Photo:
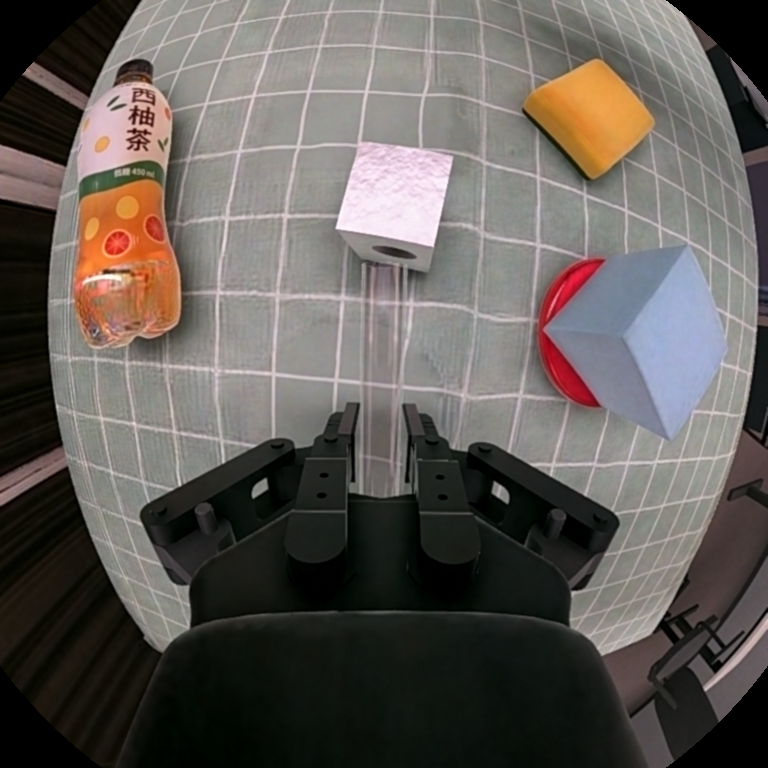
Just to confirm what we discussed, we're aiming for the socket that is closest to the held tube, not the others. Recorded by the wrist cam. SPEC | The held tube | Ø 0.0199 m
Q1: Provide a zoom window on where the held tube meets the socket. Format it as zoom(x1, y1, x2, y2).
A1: zoom(260, 150, 500, 390)
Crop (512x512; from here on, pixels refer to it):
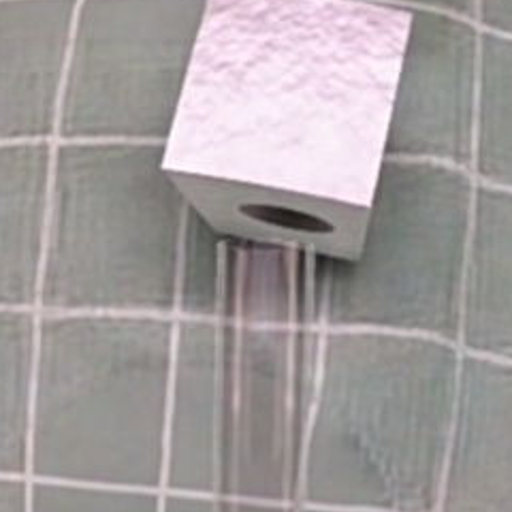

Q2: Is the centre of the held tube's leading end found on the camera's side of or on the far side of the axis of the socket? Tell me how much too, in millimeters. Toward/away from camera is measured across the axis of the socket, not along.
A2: Unclear from this view: probably between 10.0 mm to the camera's side and 0.0 mm. I'd look again from closer, or from another side.

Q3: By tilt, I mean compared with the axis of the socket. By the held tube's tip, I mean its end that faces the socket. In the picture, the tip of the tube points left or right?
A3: left

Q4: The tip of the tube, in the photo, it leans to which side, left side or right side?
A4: left
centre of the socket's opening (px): (286, 218)
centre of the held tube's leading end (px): (266, 244)
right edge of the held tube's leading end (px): (314, 245)
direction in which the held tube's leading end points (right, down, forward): [0.03, -0.98, -0.22]
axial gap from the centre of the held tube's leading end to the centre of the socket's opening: 6.7 mm
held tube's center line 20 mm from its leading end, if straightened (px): (245, 336)
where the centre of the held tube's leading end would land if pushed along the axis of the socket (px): (273, 213)
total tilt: 11°
